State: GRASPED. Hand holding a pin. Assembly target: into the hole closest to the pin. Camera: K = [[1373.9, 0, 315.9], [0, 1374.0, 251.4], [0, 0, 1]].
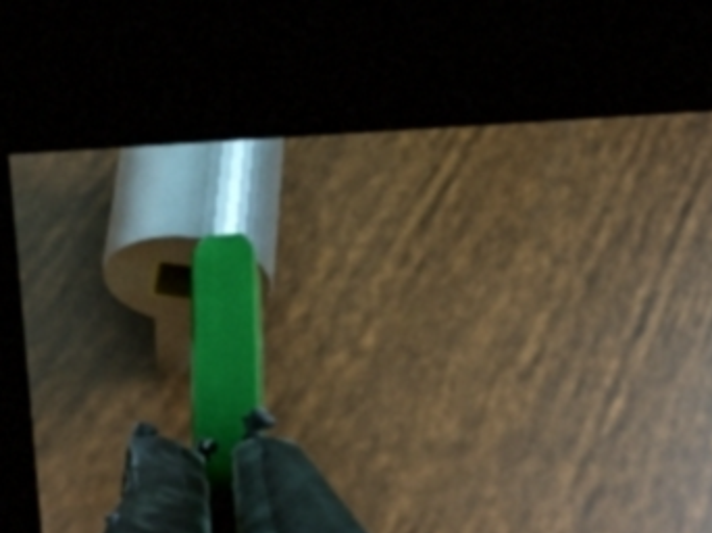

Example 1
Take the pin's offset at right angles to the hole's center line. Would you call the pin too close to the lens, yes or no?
Yes
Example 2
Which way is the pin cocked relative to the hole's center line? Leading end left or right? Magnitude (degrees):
left, 5.6 degrees
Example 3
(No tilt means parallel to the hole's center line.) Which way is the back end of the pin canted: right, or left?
It's canted right.
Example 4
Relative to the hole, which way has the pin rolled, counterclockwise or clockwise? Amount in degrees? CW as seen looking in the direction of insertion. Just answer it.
counterclockwise, 14.2 degrees
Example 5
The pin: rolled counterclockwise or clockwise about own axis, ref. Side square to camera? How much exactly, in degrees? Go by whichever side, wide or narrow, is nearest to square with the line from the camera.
counterclockwise, 7.0 degrees
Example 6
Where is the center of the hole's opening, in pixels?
(187, 282)
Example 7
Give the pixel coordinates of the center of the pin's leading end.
(226, 243)
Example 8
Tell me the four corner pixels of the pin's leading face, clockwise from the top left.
(196, 231), (248, 226), (255, 254), (203, 259)
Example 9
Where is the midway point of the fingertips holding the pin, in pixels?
(226, 487)
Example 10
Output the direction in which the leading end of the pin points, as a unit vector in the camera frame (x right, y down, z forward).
[-0.05, -0.84, 0.53]
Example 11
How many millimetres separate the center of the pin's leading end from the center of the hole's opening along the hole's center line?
3 mm
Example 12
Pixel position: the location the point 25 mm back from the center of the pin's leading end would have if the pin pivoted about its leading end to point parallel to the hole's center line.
(202, 480)
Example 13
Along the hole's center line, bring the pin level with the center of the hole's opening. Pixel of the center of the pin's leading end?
(228, 215)
